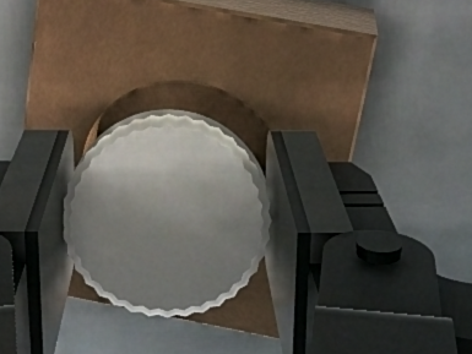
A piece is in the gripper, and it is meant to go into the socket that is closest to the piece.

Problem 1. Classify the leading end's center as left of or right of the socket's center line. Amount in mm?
0 mm
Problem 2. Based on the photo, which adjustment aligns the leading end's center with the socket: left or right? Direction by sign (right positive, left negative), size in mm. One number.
0
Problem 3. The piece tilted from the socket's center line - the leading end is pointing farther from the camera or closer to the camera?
farther
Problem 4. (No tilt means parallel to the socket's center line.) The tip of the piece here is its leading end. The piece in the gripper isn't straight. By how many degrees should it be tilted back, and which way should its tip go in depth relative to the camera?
20°, tip toward the camera
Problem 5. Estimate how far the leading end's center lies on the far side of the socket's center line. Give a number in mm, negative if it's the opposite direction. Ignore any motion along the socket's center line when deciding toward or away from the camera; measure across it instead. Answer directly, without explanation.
0
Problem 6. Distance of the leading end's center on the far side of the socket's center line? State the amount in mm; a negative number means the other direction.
0
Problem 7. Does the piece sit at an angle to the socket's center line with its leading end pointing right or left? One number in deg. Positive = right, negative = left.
-1
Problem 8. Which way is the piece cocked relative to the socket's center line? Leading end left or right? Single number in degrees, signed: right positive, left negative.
-1
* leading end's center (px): (169, 209)
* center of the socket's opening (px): (183, 178)
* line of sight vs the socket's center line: 24 deg
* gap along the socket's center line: 12 mm
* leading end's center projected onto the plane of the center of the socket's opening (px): (180, 179)
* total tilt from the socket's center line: 20 deg
